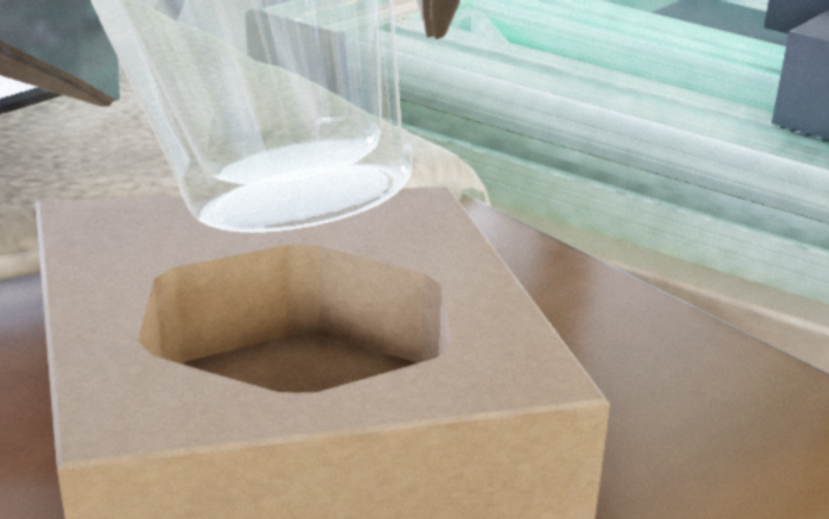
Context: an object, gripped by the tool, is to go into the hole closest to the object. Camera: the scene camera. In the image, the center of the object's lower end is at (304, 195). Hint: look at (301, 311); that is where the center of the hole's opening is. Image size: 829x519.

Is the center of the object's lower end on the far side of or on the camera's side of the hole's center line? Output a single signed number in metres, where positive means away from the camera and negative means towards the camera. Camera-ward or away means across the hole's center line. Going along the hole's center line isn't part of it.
+0.0307

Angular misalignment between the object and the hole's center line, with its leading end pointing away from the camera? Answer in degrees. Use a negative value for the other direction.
-5

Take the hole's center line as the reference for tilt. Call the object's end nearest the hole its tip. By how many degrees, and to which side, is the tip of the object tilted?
12° to the right

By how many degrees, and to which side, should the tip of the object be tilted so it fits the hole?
12° to the left

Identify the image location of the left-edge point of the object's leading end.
(193, 215)

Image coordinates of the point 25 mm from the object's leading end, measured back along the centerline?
(264, 38)

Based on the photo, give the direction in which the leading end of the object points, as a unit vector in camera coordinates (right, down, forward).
[0.10, 0.86, 0.51]

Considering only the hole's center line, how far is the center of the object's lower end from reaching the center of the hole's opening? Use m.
0.0052 m

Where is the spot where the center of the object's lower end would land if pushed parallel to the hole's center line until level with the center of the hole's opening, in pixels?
(305, 225)
